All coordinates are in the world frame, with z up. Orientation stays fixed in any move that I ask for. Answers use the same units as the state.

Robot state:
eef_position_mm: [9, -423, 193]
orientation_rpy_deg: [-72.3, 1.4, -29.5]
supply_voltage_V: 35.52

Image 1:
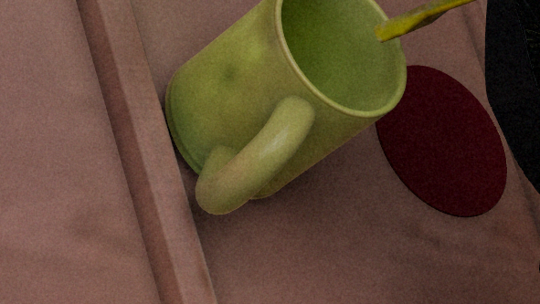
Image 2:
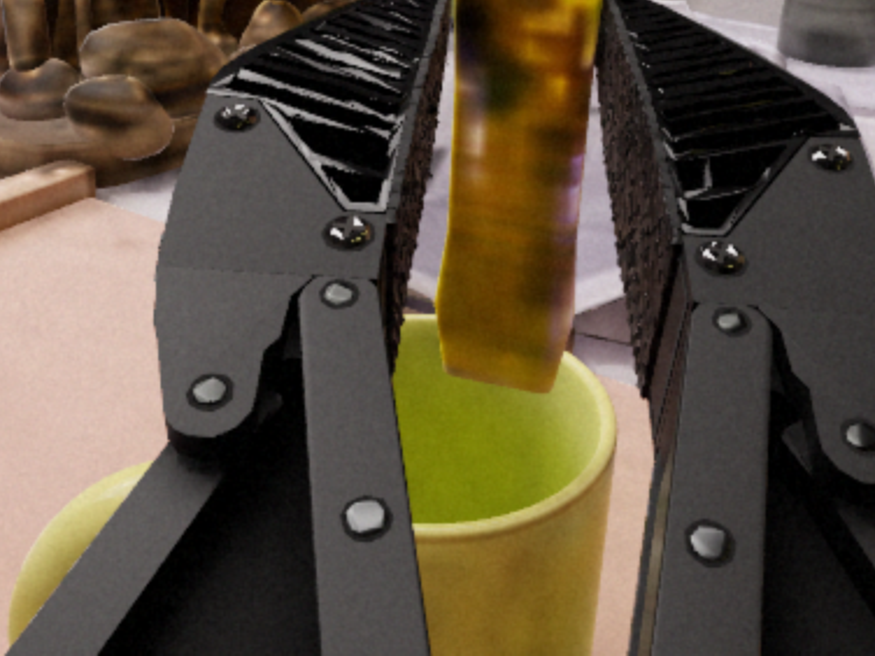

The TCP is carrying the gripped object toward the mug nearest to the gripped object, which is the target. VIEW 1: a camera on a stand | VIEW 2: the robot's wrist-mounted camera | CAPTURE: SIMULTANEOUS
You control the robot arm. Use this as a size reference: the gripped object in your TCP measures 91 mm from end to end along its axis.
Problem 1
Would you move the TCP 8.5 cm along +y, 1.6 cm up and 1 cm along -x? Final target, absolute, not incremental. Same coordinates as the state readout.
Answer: [-1, -338, 209]
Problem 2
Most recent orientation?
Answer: [-72.3, 1.4, -29.5]
